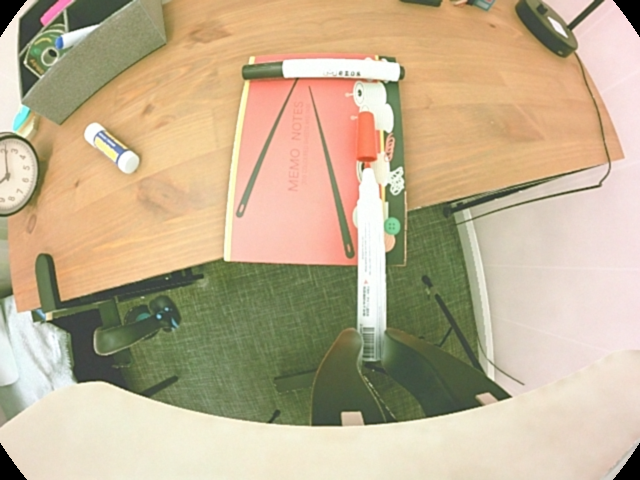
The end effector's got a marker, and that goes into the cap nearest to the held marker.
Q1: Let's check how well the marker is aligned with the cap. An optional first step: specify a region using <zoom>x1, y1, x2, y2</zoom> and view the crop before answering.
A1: <zoom>330, 130, 430, 230</zoom>
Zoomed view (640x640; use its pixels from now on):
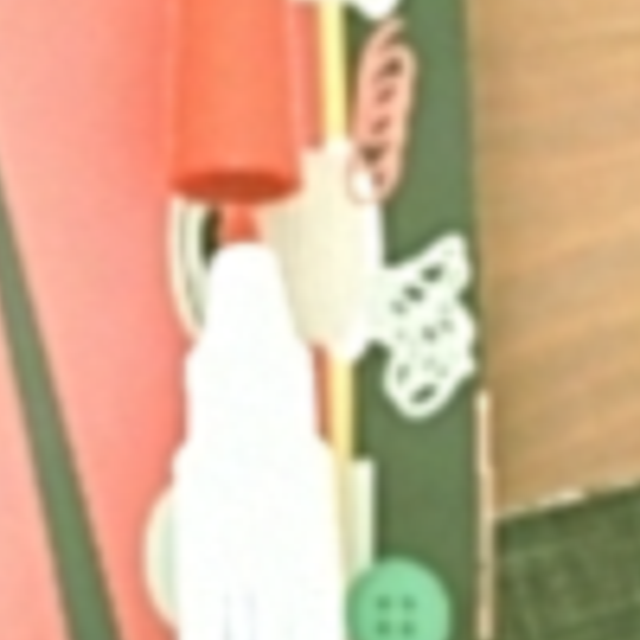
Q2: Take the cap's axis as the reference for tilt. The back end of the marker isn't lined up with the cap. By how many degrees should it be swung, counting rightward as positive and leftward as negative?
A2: -3°
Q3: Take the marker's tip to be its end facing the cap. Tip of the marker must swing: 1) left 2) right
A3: 2
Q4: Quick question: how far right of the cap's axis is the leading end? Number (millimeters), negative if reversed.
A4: 0.5
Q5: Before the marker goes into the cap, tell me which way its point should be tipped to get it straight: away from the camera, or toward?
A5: Toward
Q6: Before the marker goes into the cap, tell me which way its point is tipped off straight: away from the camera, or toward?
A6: Away
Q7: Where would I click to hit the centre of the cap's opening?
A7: (235,186)
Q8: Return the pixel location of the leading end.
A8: (240,216)
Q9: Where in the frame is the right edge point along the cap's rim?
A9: (291,187)
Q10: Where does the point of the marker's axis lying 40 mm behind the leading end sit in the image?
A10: (257,563)
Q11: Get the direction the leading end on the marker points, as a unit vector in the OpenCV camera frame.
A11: [0.03, -0.96, 0.29]
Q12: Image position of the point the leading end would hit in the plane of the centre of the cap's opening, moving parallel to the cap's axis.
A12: (240,181)
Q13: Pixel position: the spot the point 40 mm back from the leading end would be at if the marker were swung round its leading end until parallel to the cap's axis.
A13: (238,588)
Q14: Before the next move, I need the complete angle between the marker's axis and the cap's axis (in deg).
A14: 15°
